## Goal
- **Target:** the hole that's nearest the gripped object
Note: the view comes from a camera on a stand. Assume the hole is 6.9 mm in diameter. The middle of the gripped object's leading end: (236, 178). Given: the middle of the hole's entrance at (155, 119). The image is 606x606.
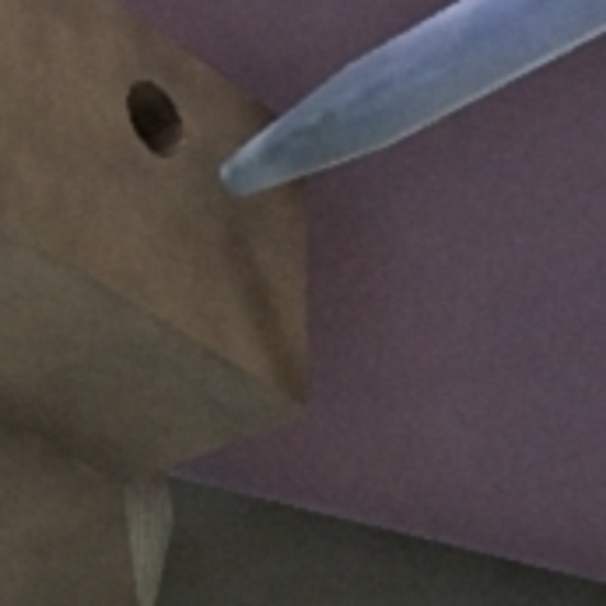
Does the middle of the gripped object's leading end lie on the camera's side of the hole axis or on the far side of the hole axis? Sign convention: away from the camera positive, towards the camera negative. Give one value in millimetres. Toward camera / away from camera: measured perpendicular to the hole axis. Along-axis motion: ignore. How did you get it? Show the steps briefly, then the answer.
Leading end at (236, 178), hole at (155, 119)
Gap along the axis ≈ 2.9 mm
Pushed straight in, it lands at (207, 191)
Its miss has a component of 14.6 px away from the camera
Scale that way ≈ 7.0 px/mm
Offset = 14.6 / 7.0 = 2.1 mm
=> 2.1
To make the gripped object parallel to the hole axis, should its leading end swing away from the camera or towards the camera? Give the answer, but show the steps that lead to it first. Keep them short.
If it were straight, the gripped object would be seen about 58° from end-on
It's seen about 46° from end-on
Its rear end leans 58 - 46 = 12° towards the camera, so its leading end points away from the camera
=> towards
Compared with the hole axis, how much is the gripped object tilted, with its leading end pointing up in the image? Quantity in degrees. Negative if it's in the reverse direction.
-4
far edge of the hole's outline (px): (177, 109)
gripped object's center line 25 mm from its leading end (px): (461, 49)
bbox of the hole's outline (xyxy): [126, 80, 184, 159]
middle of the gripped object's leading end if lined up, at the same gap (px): (183, 105)
